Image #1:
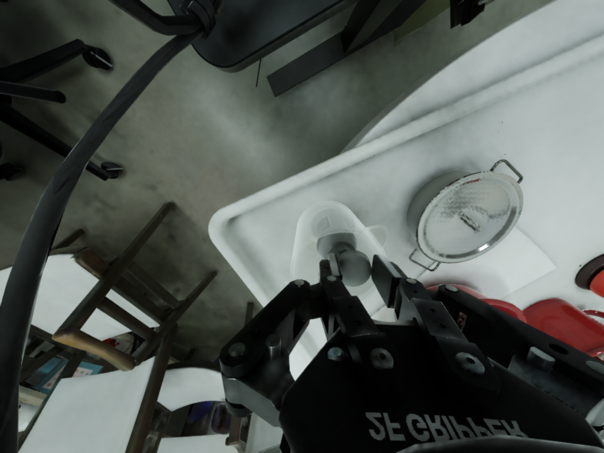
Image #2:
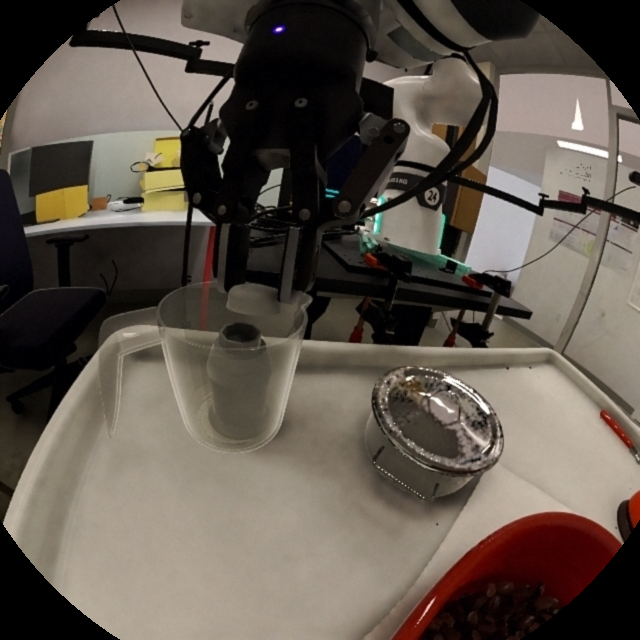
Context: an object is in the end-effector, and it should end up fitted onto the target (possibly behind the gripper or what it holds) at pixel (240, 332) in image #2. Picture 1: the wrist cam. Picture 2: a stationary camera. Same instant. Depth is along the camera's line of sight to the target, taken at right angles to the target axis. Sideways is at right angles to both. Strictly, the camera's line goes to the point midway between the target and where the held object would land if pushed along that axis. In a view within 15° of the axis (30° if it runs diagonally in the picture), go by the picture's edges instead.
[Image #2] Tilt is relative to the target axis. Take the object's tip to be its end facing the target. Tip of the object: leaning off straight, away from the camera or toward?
Toward
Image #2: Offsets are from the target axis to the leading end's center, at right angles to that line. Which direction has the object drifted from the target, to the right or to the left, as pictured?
It has drifted to the right.
